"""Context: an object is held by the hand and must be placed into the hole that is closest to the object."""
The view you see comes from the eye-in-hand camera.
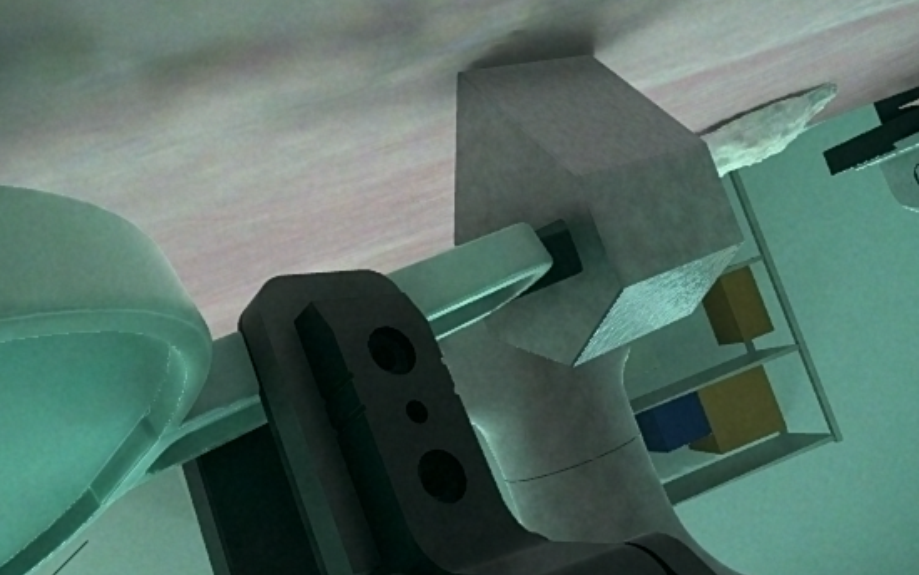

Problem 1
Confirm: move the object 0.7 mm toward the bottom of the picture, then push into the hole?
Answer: No. Tilt the object's tail end 4 deg toward the top of the picture and 5 deg to the far side, pivoting on its leading end. Roll it 13 deg clockwise, as seen from its tail end. Then make that move, and push it straight in.
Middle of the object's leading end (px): (525, 261)
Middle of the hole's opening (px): (530, 263)
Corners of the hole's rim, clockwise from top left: (481, 256), (563, 216), (584, 271), (500, 305)
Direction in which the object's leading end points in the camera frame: [0.67, -0.31, 0.68]
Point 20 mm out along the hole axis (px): (450, 290)
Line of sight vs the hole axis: 44 deg
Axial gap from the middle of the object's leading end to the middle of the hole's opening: 0.8 mm
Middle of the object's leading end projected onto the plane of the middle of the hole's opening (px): (527, 260)
